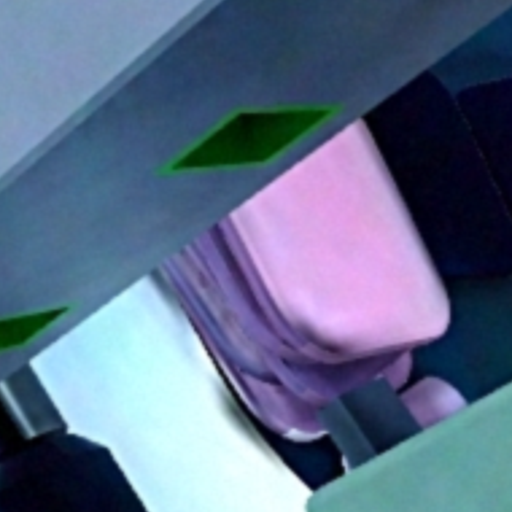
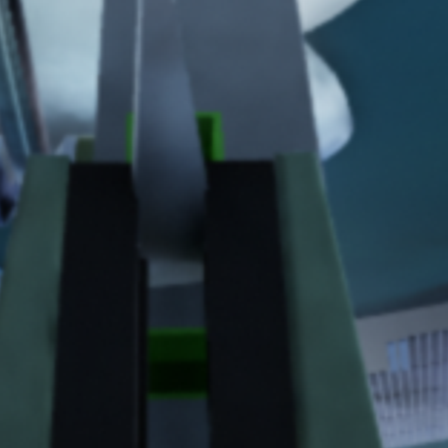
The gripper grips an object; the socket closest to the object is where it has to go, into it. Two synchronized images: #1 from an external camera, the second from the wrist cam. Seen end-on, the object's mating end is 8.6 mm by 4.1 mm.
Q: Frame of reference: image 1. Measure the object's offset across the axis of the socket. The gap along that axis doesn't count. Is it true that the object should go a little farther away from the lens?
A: No
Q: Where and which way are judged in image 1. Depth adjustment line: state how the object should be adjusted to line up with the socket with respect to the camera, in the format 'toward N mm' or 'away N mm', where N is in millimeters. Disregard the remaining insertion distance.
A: toward 2.9 mm
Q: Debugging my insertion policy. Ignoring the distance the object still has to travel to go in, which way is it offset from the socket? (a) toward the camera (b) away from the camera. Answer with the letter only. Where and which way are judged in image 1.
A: b
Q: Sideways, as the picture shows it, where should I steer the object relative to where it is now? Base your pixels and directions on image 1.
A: Further right
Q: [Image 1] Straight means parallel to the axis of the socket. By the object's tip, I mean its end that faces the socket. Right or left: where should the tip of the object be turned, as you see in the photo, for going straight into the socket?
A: right
